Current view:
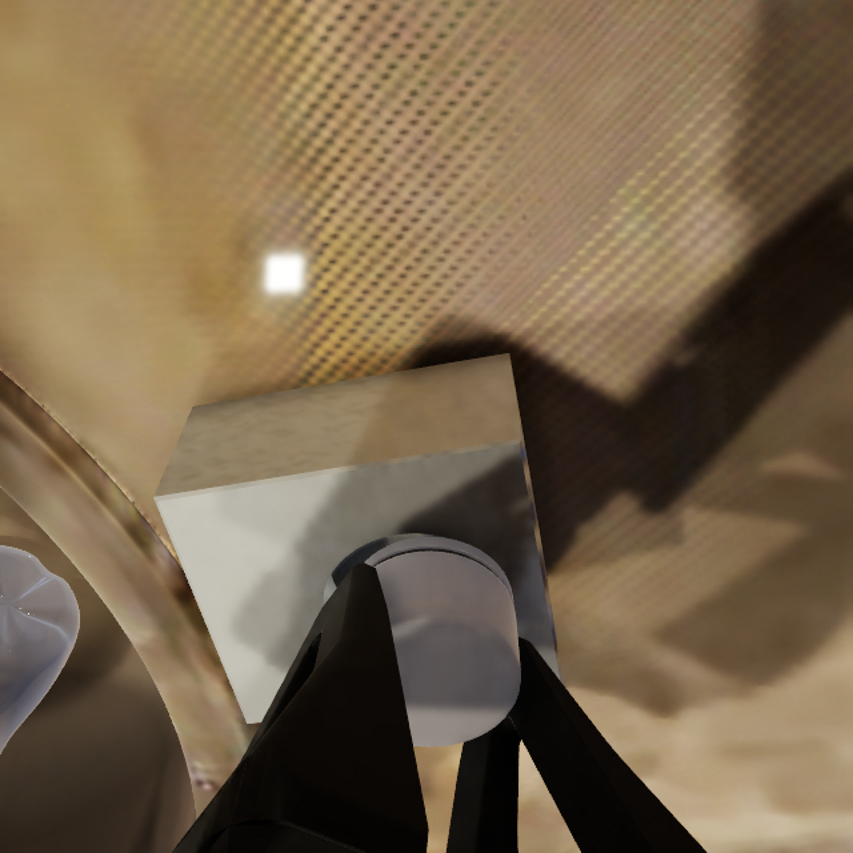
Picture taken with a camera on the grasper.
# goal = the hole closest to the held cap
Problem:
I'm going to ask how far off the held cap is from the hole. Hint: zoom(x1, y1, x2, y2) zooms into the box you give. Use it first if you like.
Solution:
zoom(250, 440, 620, 810)
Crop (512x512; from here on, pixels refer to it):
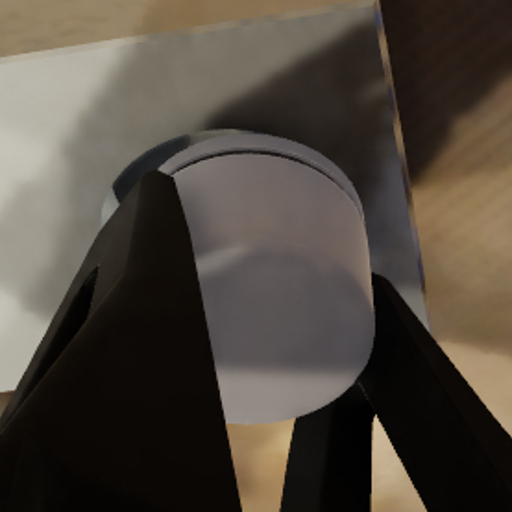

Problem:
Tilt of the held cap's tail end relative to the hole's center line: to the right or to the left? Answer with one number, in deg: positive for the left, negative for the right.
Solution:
0

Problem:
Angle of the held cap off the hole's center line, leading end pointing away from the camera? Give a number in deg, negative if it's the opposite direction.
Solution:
1

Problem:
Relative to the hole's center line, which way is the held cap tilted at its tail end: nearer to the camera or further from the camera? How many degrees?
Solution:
1° nearer

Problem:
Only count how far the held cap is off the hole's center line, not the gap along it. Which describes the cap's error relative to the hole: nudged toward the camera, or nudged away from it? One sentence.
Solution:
It's nudged toward the camera.

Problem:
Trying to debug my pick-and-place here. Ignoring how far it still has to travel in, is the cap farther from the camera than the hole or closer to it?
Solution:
Closer
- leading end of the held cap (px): [249, 224]
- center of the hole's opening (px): [229, 232]
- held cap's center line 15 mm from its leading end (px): [248, 303]
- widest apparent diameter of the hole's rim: 257 px
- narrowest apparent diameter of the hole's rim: 195 px
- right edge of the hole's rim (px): [358, 234]
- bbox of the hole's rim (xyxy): [100, 130, 357, 324]
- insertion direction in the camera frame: [0.01, -0.51, 0.86]
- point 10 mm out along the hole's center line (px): [227, 283]
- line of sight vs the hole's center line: 42°
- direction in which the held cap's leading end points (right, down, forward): [0.02, -0.51, 0.86]
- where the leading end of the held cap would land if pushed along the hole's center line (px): [249, 212]
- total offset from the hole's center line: 4.6 mm
